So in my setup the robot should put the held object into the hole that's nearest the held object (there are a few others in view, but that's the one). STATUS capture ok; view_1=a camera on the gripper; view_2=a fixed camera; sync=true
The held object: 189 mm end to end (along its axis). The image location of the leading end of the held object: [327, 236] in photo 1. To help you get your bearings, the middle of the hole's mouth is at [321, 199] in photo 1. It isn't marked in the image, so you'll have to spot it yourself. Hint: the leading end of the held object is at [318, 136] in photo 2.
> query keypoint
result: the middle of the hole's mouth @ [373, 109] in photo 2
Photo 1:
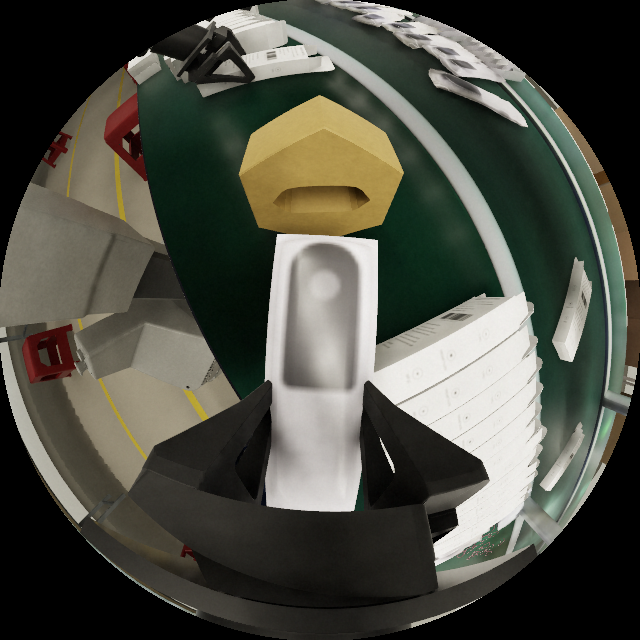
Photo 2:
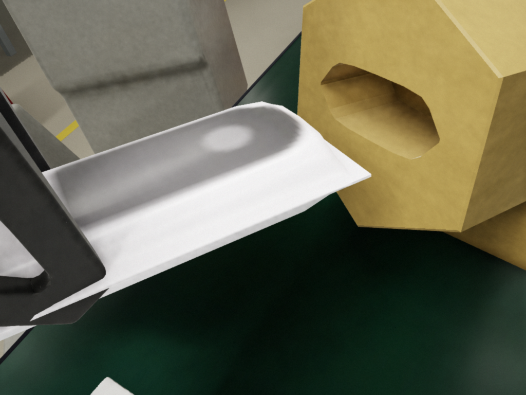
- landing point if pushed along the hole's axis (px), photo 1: [325, 202]
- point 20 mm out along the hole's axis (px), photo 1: [323, 226]
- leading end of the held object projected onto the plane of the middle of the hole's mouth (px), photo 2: [376, 118]
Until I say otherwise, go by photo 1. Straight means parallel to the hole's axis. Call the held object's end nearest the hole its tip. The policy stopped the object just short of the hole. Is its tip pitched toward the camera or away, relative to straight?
Its tip is pitched toward the camera.
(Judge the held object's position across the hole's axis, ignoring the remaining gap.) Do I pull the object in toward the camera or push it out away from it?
Pull it in toward the camera, 2.9 mm.
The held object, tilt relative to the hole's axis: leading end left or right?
right
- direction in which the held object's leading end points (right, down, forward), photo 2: [0.88, -0.36, 0.30]
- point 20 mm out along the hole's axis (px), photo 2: [326, 122]
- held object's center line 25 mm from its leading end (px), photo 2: [246, 163]
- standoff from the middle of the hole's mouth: 24.3 mm
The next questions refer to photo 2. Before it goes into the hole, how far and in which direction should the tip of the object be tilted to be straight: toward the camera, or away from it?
9.4° away from the camera
